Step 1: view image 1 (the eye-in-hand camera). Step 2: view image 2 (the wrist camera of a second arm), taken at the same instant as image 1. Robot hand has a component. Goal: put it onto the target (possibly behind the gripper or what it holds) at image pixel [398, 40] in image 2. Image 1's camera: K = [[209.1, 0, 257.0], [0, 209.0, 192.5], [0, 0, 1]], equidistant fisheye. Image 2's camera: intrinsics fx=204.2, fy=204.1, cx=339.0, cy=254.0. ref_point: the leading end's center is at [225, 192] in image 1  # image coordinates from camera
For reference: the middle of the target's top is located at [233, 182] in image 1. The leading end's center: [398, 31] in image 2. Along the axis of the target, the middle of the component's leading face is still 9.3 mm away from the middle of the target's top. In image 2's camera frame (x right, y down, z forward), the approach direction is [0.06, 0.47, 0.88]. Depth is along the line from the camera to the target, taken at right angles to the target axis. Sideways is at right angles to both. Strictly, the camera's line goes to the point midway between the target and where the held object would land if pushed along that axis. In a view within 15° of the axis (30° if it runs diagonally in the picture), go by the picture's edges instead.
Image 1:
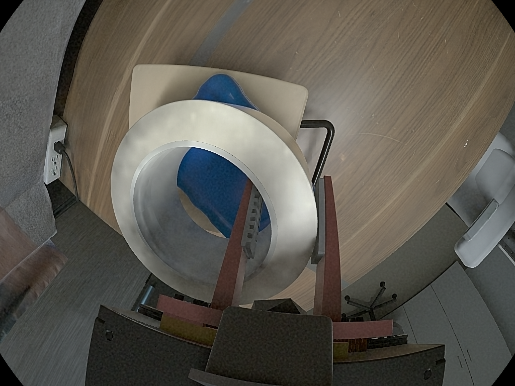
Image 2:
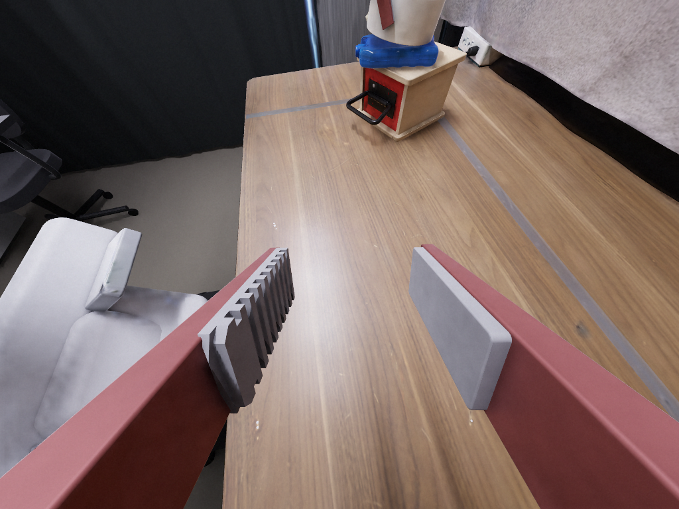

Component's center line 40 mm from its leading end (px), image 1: [201, 219]
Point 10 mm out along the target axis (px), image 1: [230, 188]
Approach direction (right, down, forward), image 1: [0.08, -0.46, 0.88]
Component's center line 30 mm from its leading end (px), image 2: [405, 5]
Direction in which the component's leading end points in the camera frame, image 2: [-0.10, 0.46, 0.88]
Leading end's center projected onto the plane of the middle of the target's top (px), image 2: [397, 38]
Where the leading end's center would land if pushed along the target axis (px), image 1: [228, 187]
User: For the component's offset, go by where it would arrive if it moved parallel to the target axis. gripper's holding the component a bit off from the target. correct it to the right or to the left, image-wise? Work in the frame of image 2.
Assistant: to the right
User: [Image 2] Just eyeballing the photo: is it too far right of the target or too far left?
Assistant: It's too far left.
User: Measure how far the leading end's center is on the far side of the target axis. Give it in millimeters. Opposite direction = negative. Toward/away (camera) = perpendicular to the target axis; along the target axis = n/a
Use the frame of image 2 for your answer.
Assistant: 5.6
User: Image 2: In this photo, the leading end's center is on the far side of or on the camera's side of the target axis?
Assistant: Far side
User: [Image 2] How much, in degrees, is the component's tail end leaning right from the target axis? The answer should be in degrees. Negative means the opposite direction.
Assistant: 9
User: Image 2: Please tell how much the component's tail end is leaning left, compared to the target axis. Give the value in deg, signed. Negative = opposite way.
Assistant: -9
